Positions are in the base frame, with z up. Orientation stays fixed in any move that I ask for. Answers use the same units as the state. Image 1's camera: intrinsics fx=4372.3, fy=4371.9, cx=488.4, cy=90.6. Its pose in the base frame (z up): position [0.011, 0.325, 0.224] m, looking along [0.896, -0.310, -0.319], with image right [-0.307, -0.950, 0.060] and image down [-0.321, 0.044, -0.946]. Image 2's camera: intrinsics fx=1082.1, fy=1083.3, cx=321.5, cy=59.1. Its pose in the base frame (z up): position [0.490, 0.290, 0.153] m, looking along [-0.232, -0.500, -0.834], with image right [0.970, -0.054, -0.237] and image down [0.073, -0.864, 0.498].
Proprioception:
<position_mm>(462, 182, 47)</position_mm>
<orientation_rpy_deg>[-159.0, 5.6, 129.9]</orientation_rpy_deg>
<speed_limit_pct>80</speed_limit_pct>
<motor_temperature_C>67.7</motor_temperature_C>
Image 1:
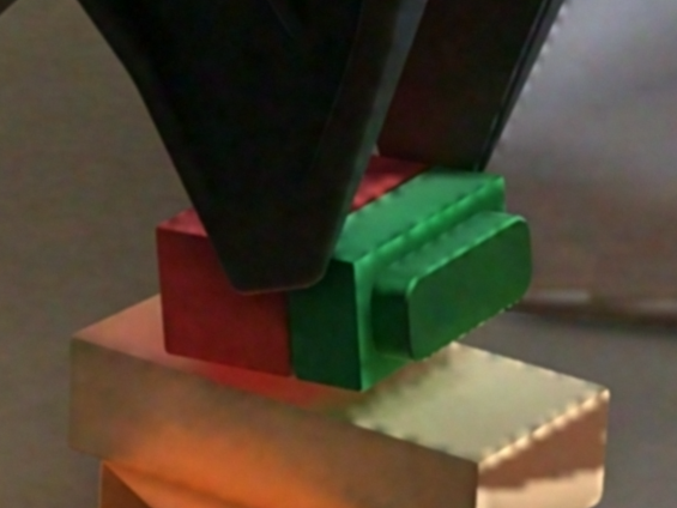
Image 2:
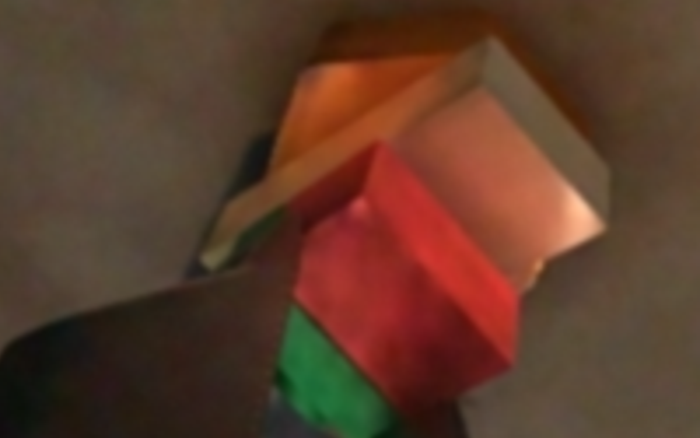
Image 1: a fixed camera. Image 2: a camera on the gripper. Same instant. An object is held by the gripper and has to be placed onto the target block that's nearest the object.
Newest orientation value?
[-159.0, 5.6, 129.9]

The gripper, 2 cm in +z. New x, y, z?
(462, 182, 67)

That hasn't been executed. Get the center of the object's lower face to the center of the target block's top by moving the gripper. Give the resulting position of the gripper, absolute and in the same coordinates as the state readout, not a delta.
(463, 182, 43)
